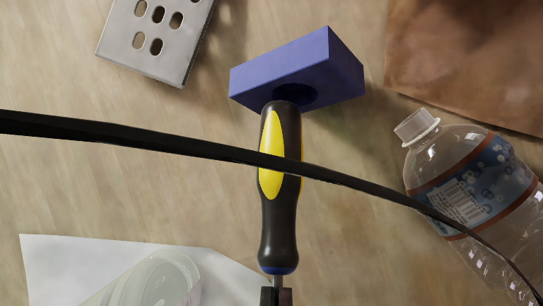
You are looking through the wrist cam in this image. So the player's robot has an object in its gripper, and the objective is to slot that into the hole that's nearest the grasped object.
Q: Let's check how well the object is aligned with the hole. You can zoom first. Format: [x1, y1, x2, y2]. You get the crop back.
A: [150, 60, 380, 290]
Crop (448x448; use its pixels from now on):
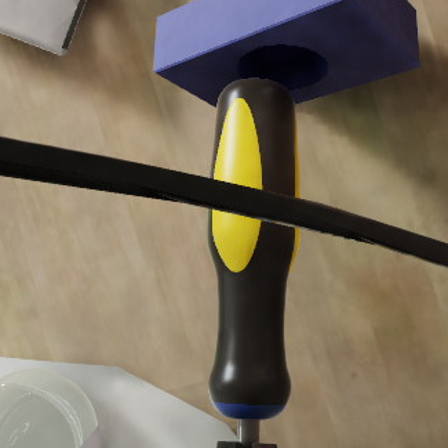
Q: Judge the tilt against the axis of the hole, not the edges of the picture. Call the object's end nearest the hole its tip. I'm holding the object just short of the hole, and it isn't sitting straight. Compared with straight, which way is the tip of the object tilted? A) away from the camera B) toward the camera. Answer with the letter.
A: B
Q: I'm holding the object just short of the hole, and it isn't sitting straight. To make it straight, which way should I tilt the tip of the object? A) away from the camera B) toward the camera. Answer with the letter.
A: A
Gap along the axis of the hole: 4.7 mm
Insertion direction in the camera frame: [0.03, -0.94, 0.34]
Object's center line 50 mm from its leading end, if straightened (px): [253, 240]
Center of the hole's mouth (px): [282, 69]
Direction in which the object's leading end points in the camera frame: [0.03, -0.97, 0.26]
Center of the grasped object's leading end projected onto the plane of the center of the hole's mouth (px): [256, 71]
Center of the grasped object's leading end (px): [256, 84]
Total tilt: 5°
